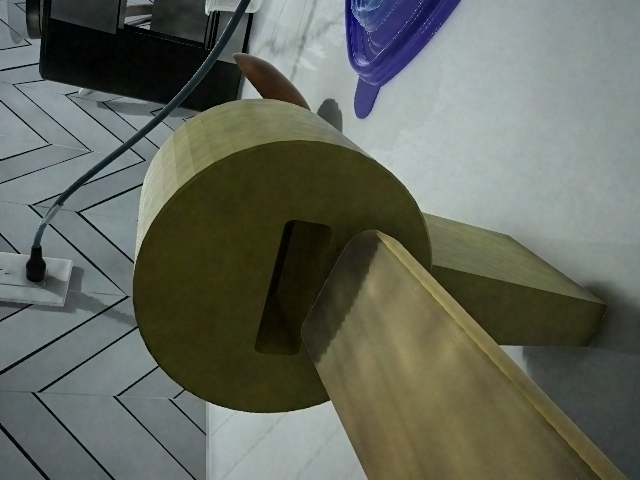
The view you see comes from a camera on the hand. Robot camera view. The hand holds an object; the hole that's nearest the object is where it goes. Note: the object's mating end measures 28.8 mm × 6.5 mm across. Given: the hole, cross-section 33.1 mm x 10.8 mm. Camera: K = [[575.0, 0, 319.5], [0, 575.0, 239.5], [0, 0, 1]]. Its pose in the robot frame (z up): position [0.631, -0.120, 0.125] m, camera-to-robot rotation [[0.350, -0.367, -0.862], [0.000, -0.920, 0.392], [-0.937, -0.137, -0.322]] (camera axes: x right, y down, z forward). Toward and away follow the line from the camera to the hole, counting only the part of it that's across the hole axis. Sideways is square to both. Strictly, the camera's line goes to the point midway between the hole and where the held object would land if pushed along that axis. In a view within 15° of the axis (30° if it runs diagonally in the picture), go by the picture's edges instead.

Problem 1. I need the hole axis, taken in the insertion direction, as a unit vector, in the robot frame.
[-0.71, 0.70, 0.00]

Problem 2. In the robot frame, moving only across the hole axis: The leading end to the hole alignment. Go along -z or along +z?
+z

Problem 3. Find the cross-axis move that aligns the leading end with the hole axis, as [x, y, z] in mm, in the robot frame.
[-4.8, -4.8, 8.4]

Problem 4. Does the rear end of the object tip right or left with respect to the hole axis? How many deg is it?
0°

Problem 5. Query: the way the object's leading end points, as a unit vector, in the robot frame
[-0.74, 0.68, -0.04]

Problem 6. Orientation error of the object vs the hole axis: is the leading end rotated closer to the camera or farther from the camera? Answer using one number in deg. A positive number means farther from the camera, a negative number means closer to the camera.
3

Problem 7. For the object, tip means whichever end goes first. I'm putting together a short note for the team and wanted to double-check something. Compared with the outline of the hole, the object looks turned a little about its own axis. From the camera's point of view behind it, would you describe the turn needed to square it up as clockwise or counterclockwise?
Counterclockwise
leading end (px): [340, 276]
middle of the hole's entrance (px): [292, 291]
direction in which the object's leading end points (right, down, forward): [-0.22, -0.35, 0.91]
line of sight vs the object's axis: 29°

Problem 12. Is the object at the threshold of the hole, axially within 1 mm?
no
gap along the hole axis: 4.2 mm
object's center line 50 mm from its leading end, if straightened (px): [442, 437]
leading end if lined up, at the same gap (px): [296, 300]
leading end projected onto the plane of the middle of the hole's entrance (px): [335, 268]
